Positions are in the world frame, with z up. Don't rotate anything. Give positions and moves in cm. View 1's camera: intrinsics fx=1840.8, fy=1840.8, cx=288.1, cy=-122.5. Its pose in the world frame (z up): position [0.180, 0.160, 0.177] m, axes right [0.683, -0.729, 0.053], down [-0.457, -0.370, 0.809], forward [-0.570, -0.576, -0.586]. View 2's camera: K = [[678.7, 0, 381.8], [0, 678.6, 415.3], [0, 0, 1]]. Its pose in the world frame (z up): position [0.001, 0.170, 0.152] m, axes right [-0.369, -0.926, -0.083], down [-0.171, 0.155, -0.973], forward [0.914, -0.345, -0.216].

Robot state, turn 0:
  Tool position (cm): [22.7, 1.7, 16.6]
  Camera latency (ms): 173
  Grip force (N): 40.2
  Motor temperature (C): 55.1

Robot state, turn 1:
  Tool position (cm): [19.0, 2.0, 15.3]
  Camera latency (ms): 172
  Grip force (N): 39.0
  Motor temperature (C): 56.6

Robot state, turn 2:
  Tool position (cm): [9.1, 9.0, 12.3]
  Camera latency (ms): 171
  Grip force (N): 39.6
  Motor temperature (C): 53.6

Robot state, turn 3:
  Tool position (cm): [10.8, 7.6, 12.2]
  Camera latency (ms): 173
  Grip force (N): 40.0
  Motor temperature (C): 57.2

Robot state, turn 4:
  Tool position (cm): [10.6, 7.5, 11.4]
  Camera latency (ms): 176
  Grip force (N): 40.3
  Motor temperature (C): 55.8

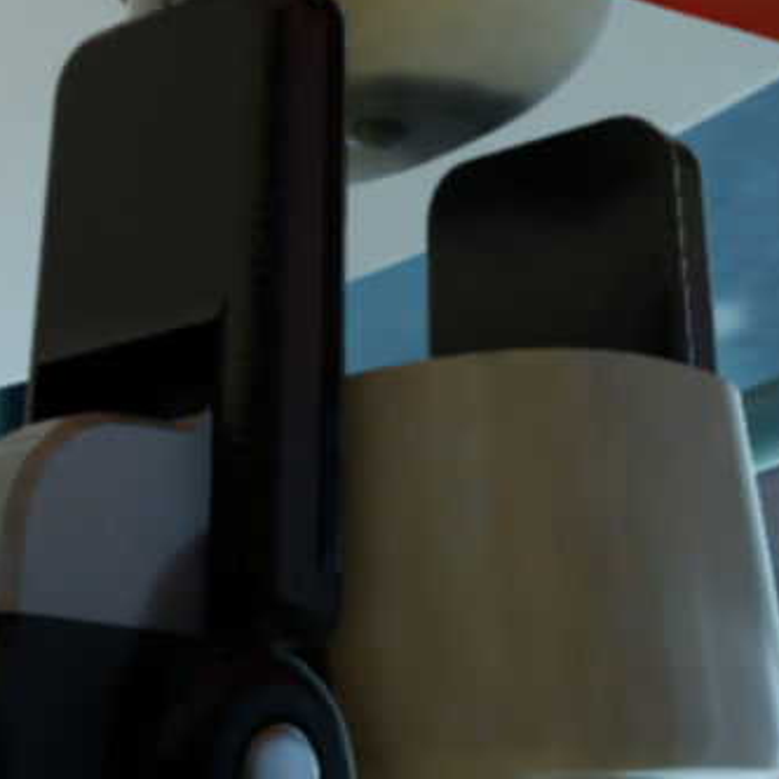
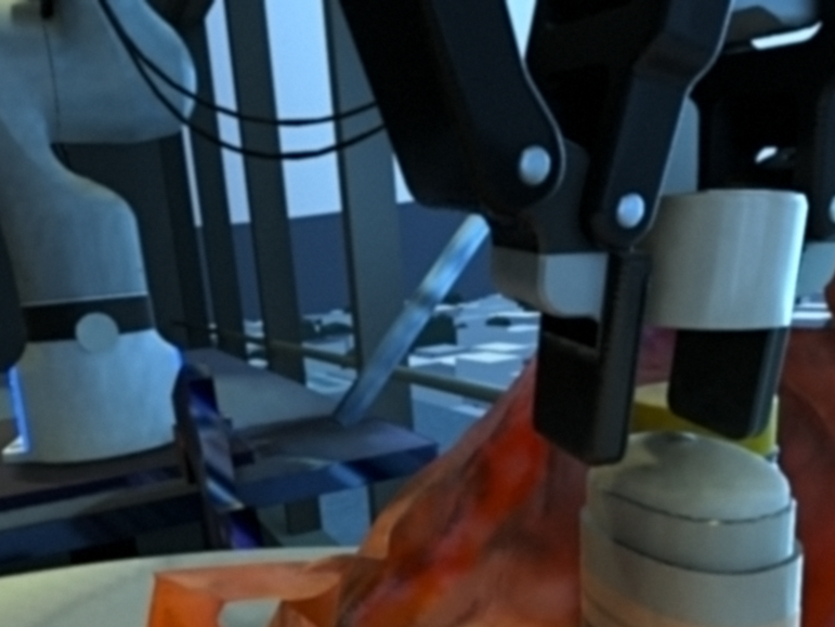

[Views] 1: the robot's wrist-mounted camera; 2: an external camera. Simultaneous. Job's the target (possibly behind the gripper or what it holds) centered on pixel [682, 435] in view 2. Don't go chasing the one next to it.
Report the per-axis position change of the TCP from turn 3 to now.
[-0.2, -0.1, -0.8]
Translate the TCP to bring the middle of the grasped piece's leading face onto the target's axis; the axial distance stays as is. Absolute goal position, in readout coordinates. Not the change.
[10.4, 7.2, 11.4]
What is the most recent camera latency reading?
176 ms
